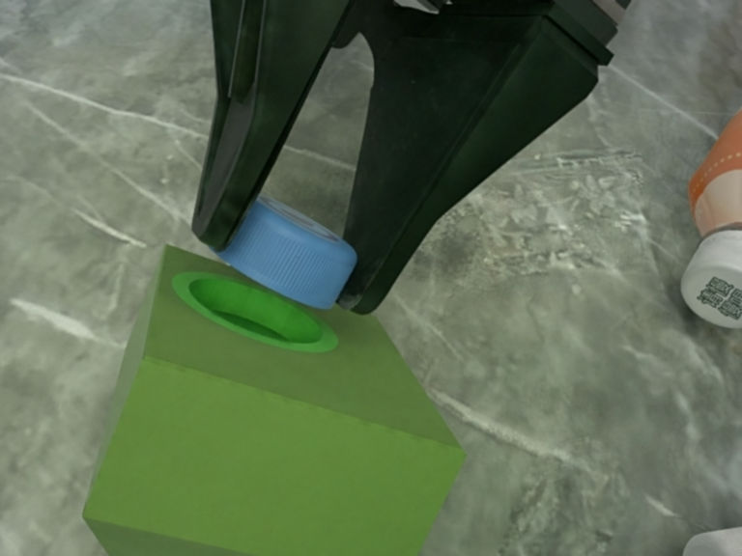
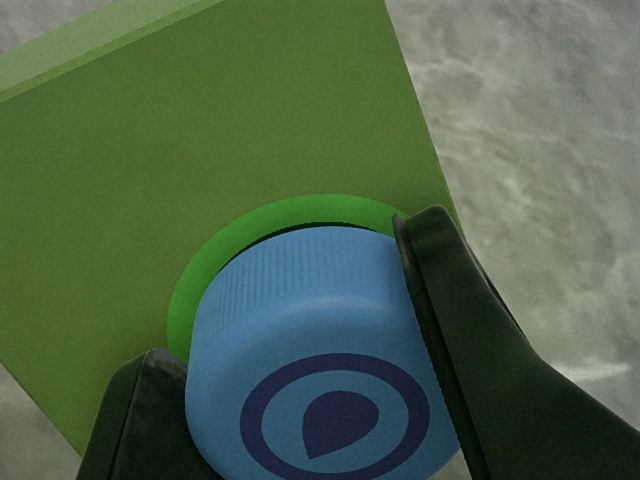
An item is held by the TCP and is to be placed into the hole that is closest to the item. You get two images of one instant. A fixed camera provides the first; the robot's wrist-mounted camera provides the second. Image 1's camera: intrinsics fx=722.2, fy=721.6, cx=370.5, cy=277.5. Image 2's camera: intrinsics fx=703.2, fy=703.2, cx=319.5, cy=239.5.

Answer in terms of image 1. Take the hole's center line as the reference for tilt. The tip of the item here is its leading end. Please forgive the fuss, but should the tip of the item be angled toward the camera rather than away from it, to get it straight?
No

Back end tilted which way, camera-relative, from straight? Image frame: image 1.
Away from the camera.

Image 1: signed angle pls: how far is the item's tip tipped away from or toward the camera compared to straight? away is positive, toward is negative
-3°

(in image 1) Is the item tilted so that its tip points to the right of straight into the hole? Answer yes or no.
no

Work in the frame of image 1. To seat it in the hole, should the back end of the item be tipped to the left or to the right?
left

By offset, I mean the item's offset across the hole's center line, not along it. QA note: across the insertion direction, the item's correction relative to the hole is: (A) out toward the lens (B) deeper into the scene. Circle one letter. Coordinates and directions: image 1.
B

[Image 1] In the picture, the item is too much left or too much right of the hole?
Too much left

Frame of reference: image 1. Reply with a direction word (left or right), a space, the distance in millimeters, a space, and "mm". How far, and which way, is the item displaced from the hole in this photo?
left 1 mm

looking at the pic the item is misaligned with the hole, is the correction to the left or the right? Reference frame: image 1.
to the right
